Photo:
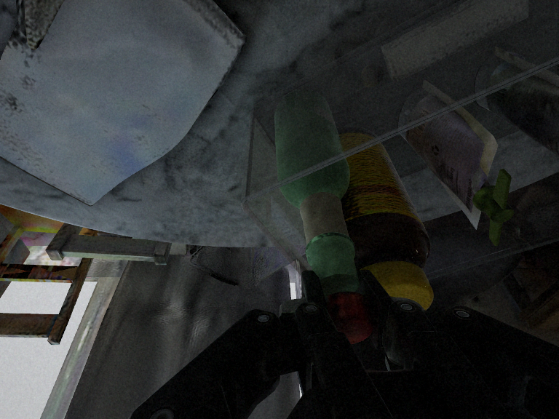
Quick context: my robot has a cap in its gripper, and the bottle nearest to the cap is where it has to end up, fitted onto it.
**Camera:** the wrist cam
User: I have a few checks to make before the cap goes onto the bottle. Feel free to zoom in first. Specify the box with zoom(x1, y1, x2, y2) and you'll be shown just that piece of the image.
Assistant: zoom(280, 260, 390, 370)
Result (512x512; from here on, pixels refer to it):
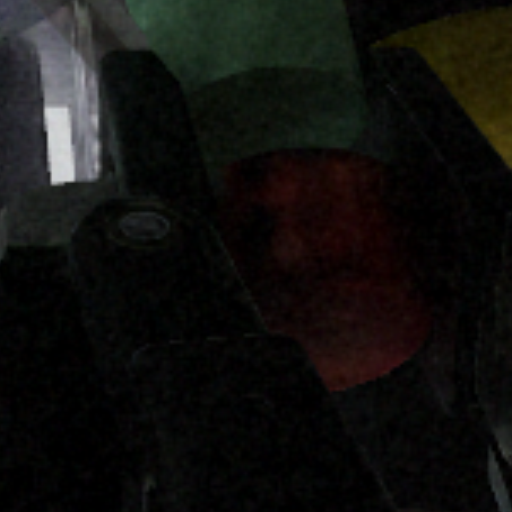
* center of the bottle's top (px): [266, 127]
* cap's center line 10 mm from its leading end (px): [306, 307]
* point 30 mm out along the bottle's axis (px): [324, 410]
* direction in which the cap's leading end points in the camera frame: [-0.05, -0.65, 0.76]
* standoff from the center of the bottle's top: 10 mm
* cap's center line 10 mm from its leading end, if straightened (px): [305, 309]
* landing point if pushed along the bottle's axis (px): [268, 126]

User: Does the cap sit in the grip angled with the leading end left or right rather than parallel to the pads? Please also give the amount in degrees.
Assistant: left, 1°

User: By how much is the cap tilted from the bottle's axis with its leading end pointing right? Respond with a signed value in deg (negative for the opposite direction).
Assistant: -1

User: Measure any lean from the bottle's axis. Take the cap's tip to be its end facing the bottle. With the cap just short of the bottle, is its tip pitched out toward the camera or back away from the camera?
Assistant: Back away from the camera

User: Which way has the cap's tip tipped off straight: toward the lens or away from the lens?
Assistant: Away from the lens, by 2°.
